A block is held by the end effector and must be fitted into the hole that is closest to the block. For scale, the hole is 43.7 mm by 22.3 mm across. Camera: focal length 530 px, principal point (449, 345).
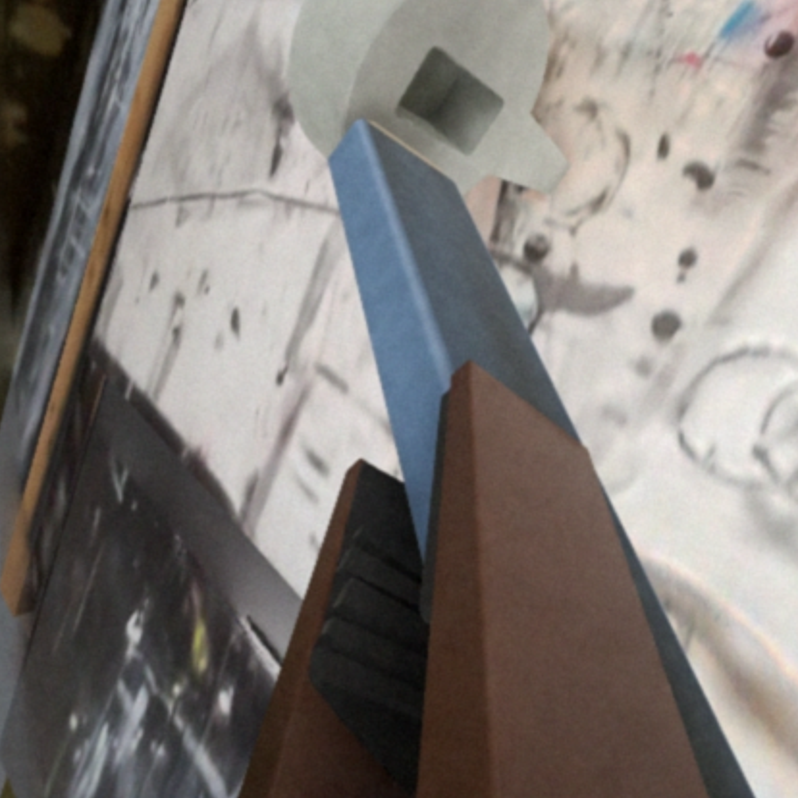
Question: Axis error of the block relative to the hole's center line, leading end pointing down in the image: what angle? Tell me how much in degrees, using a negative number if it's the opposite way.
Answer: -12
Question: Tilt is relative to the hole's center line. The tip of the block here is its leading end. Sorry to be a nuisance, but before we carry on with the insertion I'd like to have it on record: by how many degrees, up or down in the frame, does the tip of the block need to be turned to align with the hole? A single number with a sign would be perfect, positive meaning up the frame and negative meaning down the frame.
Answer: -12°
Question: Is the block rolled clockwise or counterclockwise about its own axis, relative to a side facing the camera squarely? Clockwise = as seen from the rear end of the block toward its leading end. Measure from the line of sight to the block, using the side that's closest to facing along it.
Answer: counterclockwise
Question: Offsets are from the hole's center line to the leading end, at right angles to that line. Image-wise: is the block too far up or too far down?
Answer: Too far down
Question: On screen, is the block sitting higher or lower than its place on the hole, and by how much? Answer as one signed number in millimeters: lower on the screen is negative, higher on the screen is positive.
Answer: -25.4 mm
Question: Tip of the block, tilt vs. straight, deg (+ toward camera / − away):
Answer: -20°
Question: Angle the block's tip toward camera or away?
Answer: toward
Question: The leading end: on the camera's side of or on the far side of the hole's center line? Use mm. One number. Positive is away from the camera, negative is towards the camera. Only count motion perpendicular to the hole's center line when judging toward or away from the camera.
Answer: -16.3
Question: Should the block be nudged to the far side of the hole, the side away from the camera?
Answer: Yes
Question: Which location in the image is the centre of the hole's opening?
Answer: (454, 107)
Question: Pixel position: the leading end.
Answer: (392, 165)
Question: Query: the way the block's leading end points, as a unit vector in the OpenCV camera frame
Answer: [-0.27, -0.75, 0.61]
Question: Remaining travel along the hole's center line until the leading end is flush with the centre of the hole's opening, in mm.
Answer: 8.3 mm
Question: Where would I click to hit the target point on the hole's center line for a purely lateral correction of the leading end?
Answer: (470, 120)
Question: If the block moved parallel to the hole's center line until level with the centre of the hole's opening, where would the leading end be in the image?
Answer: (376, 150)
